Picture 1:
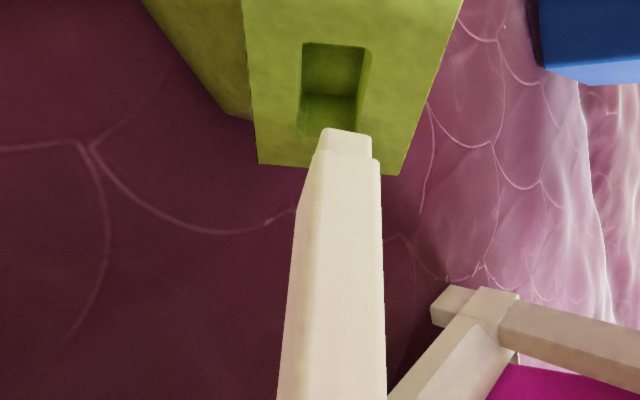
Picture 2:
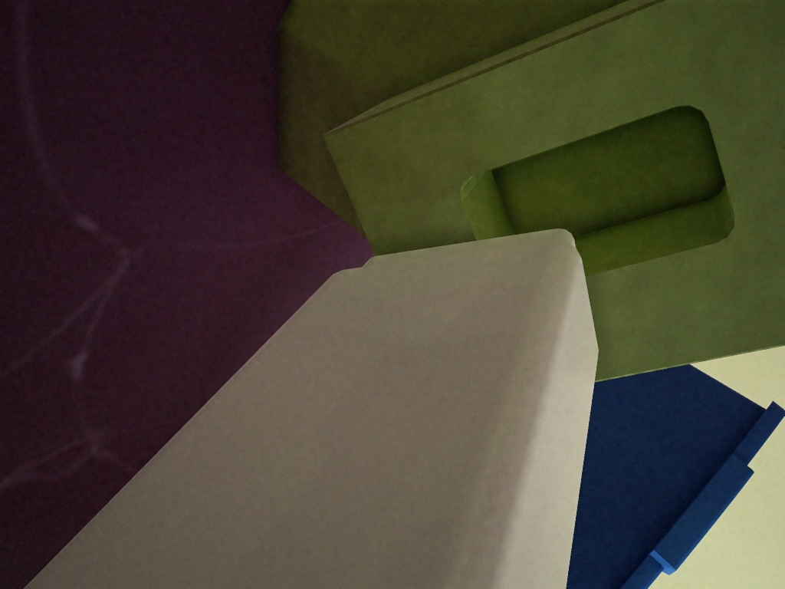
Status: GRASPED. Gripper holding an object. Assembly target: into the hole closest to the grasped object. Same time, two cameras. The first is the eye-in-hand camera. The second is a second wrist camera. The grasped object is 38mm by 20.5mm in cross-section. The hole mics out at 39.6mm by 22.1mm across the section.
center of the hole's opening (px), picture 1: [330, 97]
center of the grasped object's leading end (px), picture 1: [335, 164]
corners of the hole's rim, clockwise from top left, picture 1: [296, 41], [374, 48], [355, 140], [295, 135]
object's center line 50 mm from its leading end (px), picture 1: [329, 303]
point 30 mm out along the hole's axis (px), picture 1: [324, 171]
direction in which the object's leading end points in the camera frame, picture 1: [0.06, -0.83, 0.56]
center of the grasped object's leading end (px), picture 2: [473, 290]
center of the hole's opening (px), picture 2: [590, 208]
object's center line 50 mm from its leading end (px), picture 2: [368, 488]
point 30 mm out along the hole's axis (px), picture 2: [567, 280]
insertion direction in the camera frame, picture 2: [0.32, -0.40, 0.86]
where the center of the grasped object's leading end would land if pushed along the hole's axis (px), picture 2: [489, 262]
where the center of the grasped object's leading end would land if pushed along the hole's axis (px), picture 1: [337, 137]
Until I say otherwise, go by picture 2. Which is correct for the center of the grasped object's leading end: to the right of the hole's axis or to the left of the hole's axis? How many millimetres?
left, 11 mm
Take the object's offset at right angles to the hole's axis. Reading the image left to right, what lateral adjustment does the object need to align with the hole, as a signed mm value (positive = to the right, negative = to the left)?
+11 mm
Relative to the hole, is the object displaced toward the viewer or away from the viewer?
Away from the viewer
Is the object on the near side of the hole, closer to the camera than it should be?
No
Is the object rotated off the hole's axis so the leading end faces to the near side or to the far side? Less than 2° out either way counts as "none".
none
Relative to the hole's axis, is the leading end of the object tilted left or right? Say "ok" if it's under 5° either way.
ok
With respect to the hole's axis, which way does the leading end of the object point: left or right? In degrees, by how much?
left, 1°
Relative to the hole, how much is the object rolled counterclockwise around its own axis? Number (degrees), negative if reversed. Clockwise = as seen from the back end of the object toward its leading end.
-8
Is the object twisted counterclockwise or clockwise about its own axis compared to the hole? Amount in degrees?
clockwise, 8°
